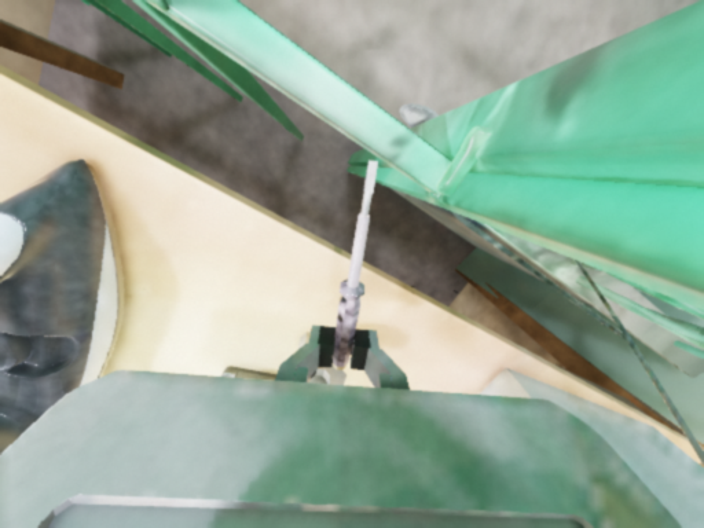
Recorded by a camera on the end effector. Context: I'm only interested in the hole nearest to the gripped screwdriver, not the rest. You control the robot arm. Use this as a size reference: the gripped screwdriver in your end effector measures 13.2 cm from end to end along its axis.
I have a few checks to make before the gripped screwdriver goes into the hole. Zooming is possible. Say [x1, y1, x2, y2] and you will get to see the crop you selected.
[260, 300, 400, 440]
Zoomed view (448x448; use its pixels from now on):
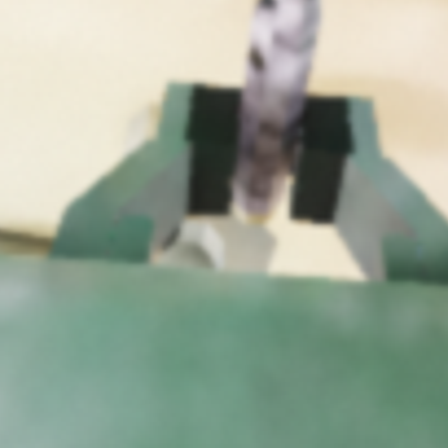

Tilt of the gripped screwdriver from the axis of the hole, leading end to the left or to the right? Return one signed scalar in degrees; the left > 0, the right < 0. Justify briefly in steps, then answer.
Leading end at x=254, y=204
50 mm back along its center line: x=279, y=54
If it were straight, that would be at x=310, y=81
The difference has a component of 37.6 px to the left
At about 5.88 px/mm, that's 37.6 / 5.88 = 6.4 mm
Its tail end leans asin(6.4 / 50) = 7° that way, so its leading end points to the right
=> -7

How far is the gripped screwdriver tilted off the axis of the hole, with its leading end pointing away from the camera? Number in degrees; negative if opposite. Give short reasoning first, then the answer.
If it were straight, the gripped screwdriver would be seen about 25° from end-on
It's seen about 29° from end-on
Its tail end leans 29 - 25 = 4° further from the camera, so its leading end points nearer to the camera
=> -4

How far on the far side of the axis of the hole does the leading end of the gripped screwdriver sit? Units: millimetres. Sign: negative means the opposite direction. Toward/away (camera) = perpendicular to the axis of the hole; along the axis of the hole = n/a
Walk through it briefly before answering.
Leading end at x=254, y=204, hole at x=192, y=253
Gap along the axis ≈ 30.0 mm
Pushed straight in, it lands at x=231, y=256
Its miss has a component of 13.2 px further from the camera
Scale that way ≈ 4.35 px/mm
Offset = 13.2 / 4.35 = 3.0 mm
=> 3.0

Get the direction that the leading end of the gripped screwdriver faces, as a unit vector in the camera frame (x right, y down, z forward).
[-0.12, 0.78, 0.61]

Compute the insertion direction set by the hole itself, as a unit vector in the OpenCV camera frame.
[-0.22, 0.70, 0.67]
